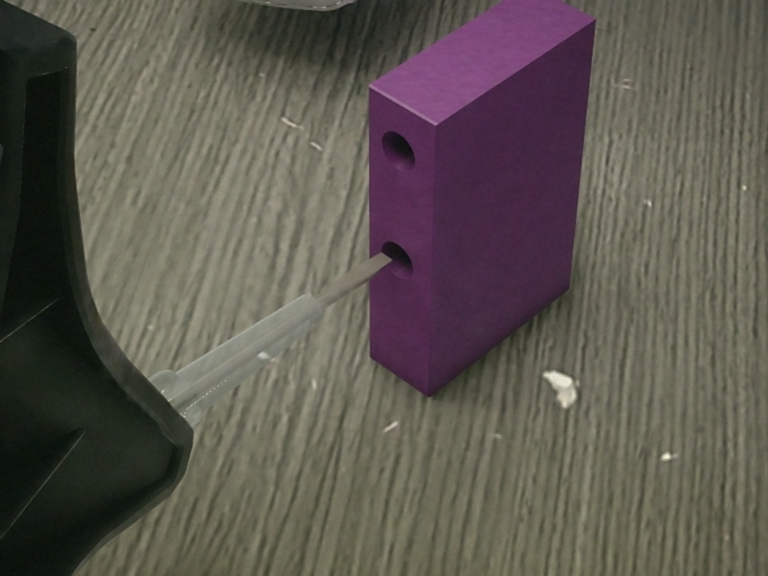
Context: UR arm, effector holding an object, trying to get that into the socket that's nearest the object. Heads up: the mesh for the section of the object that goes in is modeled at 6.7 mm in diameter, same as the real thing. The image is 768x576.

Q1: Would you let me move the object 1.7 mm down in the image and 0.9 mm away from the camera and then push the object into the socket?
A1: Not yet. Tilt the object's rear end 10° away from the camera, pivoting on its leading end. Then make that move, and push it straight in.
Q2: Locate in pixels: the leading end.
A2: [386, 257]
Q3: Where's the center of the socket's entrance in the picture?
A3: [397, 260]
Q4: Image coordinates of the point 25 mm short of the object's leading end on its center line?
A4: [305, 312]
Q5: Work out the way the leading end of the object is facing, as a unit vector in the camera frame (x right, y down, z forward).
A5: [0.61, -0.43, 0.67]
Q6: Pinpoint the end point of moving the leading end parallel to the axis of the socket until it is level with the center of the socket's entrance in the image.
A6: [394, 251]
